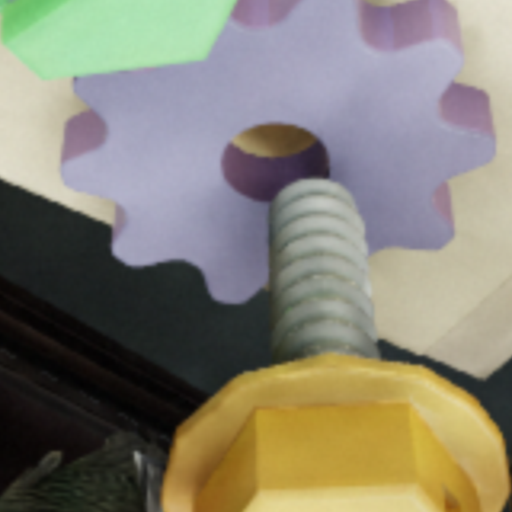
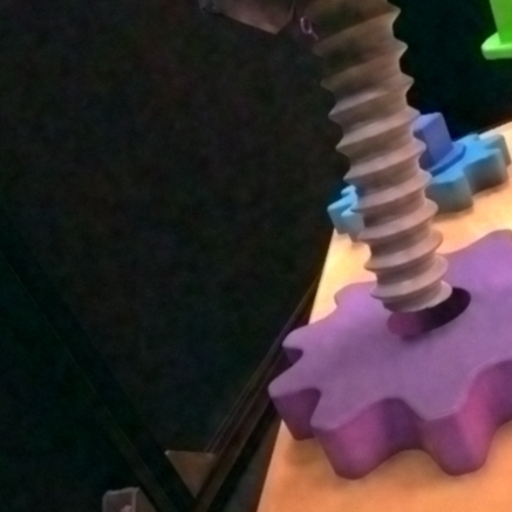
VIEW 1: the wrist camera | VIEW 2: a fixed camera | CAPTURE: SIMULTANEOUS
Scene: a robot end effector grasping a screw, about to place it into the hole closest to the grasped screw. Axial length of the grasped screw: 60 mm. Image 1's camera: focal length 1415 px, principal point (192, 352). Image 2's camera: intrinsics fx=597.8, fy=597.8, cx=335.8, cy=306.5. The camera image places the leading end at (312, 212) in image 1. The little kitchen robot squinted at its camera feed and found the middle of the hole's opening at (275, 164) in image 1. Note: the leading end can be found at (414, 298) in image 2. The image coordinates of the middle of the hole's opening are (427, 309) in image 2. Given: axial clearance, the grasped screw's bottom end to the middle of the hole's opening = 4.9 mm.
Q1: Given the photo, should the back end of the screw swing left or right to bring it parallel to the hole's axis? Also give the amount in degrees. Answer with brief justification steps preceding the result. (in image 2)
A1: Leading end at (414, 298)
30 mm back along its center line: (367, 76)
If it were straight, that would be at (328, 90)
The difference has a component of 41.6 px right
At about 8.22 px/mm, that's 41.6 / 8.22 = 5.1 mm
Its back end leans asin(5.1 / 30) = 10° that way, so its leading end points left
Final answer: Left, 10°
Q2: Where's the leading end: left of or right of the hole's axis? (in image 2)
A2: Left
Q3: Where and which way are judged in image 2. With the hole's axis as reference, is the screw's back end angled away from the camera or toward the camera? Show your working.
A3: If it were straight, the screw would be seen about 66° from end-on
It's seen about 71° from end-on
Its back end leans 71 - 66 = 5° away from the camera, so its leading end points toward the camera
Final answer: Away
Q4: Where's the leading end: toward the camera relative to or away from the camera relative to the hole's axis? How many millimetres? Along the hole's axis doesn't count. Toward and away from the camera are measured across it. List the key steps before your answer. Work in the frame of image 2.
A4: Image 2: leading end at (414, 298), hole at (427, 309)
Image 1: leading end at (312, 212), hole at (275, 164)
Let g be the gap along the axis, d the offset away from image 2's camera, and s the offset to the right in image 2
s ≈ -1.1 mm
In image 2 it looks 2.1 mm out along the axis: 0.91 g + 0.42 d = 2.1
In image 1 it looks 4.5 mm across the axis (right is positive): -0.89 d + 0.45 s = 4.5
Solving: g = 4.9 mm, d = -5.6 mm
Final answer: Toward, 5.6 mm
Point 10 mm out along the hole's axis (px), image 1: (275, 222)
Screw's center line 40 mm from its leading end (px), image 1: (326, 433)
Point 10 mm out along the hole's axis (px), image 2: (403, 252)
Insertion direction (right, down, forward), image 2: [0.40, 0.84, 0.36]
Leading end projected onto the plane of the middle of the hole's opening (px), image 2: (426, 327)
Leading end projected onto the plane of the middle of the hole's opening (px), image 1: (310, 184)
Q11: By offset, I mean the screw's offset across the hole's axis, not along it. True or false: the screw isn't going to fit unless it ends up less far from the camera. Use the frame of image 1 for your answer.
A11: True
